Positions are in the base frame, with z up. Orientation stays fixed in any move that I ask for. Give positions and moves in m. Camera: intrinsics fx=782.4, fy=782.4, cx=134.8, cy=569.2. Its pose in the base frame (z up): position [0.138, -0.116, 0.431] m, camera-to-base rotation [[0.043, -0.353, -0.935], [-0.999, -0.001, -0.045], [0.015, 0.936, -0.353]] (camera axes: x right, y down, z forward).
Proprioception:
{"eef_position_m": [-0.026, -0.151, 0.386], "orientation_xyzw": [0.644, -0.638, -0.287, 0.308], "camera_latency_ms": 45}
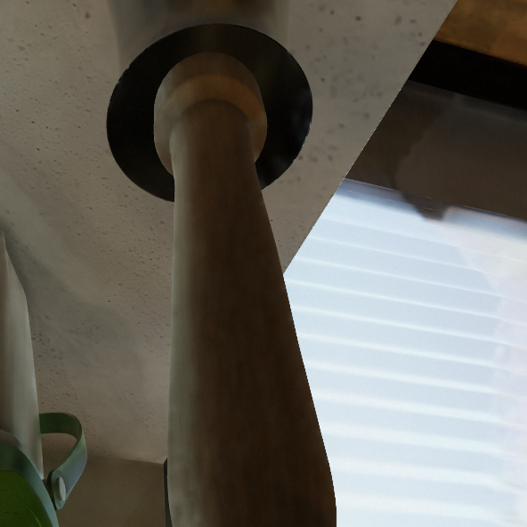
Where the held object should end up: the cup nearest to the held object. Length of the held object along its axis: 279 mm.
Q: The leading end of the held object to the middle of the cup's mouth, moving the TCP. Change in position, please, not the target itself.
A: [-0.015, -0.003, -0.010]
